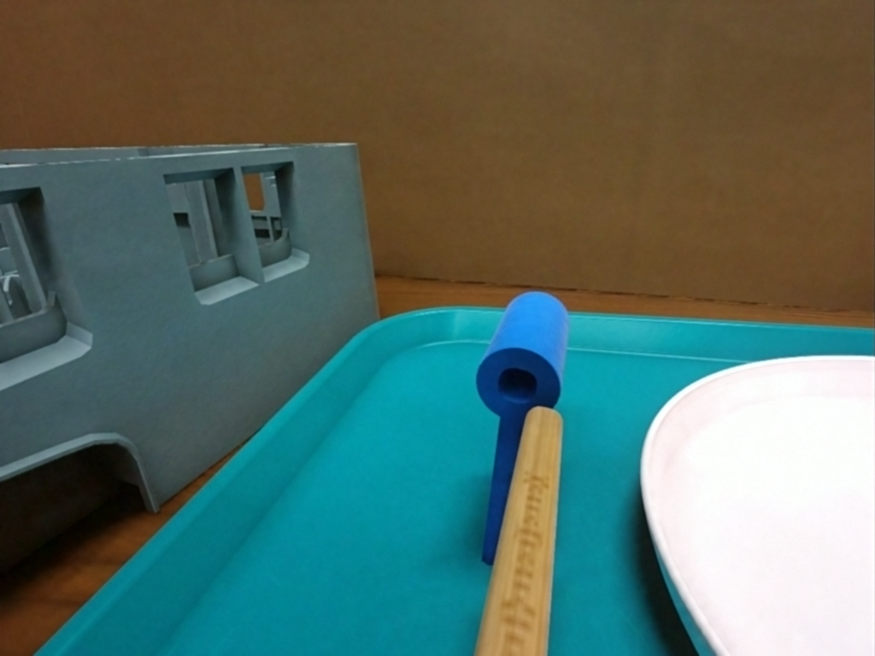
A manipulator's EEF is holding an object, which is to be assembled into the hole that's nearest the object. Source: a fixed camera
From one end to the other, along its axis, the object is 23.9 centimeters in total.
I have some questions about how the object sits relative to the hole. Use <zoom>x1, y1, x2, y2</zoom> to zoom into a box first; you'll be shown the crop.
<zoom>400, 300, 620, 520</zoom>
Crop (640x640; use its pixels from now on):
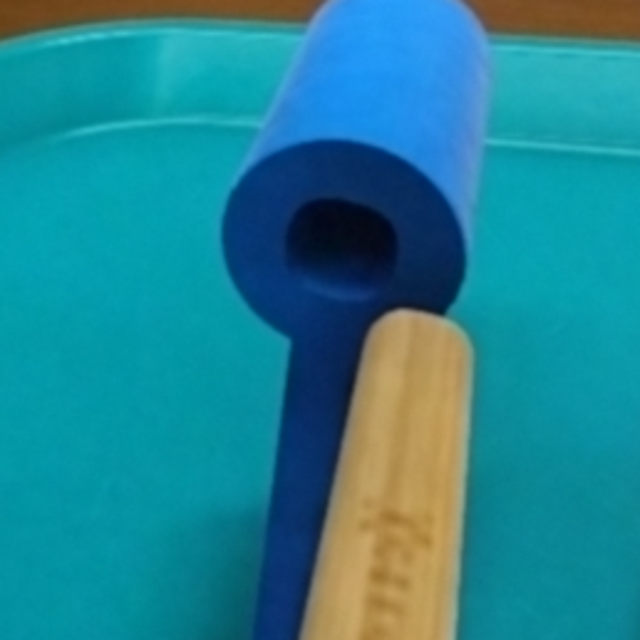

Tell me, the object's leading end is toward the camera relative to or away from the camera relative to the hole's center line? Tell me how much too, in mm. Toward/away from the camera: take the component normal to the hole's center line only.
1.6 mm away

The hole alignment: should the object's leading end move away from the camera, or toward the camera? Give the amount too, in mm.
1.6 mm toward

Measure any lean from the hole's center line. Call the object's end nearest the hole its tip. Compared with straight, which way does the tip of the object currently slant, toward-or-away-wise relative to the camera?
Away from the camera

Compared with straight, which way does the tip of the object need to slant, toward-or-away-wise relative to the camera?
Toward the camera

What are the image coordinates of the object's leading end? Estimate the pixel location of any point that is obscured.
(417, 351)

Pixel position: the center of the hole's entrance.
(340, 250)

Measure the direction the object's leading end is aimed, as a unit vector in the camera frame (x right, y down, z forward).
[0.27, -0.34, 0.90]

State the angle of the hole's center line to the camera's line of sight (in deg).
29

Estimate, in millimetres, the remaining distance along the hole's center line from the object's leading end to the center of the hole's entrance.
8.0 mm

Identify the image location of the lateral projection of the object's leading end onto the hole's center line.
(323, 306)

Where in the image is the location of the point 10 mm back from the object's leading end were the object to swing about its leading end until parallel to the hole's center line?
(402, 439)

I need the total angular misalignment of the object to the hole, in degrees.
2
